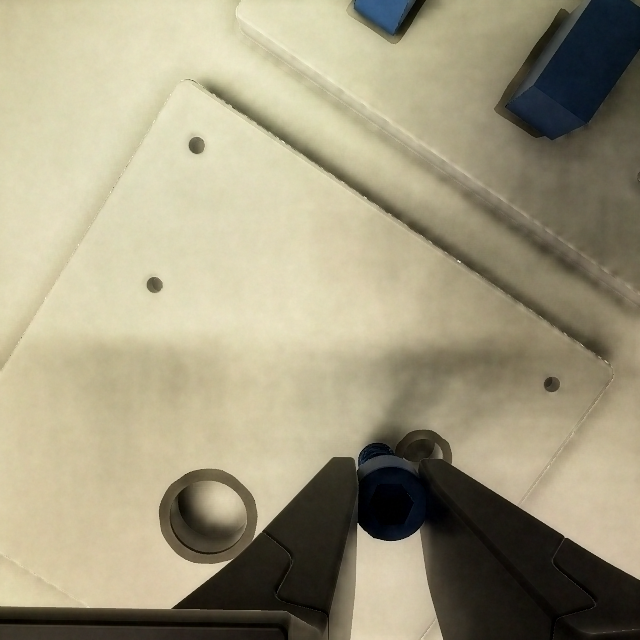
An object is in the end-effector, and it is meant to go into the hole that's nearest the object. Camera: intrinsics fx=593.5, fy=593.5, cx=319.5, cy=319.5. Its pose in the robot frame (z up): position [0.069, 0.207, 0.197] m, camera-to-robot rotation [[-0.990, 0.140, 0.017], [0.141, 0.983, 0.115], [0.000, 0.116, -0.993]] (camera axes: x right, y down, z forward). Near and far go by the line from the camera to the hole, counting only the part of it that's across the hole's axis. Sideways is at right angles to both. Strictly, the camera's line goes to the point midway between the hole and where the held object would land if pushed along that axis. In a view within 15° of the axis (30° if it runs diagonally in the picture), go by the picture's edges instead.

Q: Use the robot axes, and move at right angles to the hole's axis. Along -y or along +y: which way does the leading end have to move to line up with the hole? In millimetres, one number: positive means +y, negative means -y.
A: 1.7

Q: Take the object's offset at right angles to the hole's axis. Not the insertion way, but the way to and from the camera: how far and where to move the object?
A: 4.0 mm farther from the camera

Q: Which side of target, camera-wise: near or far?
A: Near.

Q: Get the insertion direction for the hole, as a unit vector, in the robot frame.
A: [0.00, 0.00, -1.00]

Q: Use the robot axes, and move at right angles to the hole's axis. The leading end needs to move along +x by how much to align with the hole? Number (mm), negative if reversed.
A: -10.2

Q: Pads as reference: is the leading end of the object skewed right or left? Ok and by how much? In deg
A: 0°

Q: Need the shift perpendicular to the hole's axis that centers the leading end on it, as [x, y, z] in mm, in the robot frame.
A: [-10.2, 1.7, 0.0]

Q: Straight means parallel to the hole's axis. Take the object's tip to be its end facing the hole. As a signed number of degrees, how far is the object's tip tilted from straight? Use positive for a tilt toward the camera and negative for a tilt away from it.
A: -5°

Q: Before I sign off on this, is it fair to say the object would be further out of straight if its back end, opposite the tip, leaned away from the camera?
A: No
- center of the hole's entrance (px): [423, 458]
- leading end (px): [376, 460]
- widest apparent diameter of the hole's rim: 40 px
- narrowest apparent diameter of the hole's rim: 39 px
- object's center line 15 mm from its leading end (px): [383, 481]
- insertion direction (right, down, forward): [0.00, -0.12, 0.99]
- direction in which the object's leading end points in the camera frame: [0.01, -0.02, 1.00]
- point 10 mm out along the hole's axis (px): [431, 475]
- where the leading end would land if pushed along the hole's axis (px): [375, 457]
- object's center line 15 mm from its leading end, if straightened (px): [384, 488]
